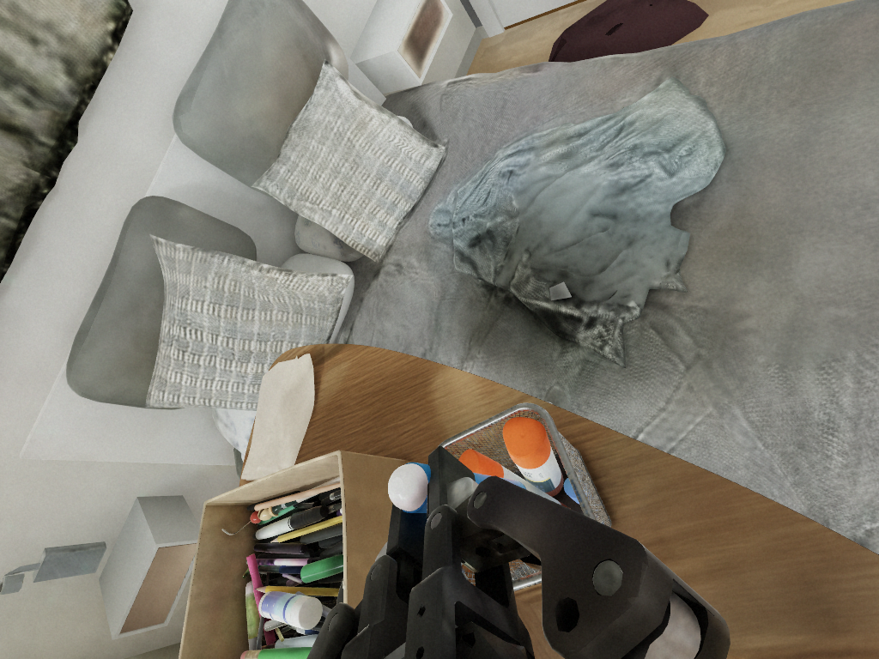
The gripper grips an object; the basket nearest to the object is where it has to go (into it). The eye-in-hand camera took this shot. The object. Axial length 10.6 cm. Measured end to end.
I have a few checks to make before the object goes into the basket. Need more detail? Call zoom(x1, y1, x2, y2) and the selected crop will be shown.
zoom(320, 240, 730, 650)
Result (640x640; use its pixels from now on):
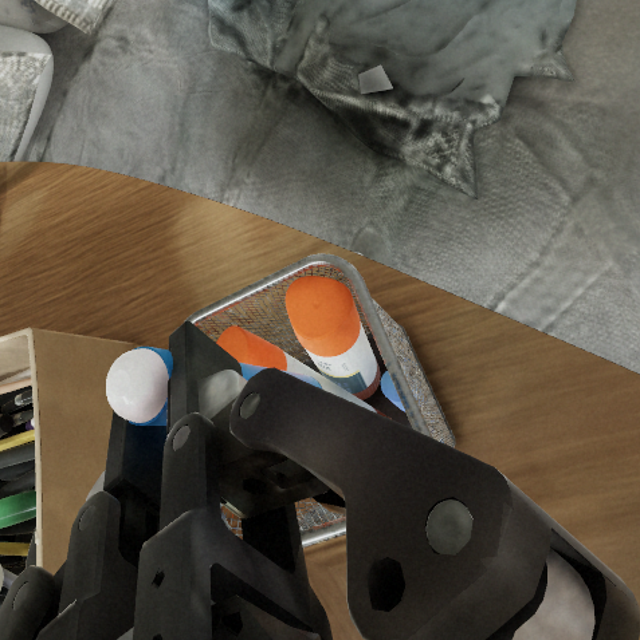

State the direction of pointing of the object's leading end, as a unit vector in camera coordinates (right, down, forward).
[0.56, 0.36, 0.75]

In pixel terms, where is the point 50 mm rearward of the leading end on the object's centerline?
[236, 393]

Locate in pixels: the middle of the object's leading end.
[303, 399]

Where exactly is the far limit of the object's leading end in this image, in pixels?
[282, 397]

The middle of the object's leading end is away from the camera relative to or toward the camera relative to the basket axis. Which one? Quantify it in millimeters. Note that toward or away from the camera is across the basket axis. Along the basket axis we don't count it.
Toward, 17.1 mm

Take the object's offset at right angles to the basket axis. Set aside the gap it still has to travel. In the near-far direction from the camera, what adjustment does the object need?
Move it farther from the camera.

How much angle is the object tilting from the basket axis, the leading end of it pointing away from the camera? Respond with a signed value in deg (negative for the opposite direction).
0

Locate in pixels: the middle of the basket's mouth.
[285, 397]

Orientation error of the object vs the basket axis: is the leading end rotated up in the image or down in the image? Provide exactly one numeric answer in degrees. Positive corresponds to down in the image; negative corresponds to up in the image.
1

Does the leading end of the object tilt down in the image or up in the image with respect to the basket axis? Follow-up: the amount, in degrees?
Down, 1°

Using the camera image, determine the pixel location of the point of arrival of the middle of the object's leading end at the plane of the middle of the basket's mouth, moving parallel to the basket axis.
[325, 400]

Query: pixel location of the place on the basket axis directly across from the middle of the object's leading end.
[261, 396]

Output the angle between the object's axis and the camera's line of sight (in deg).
24°
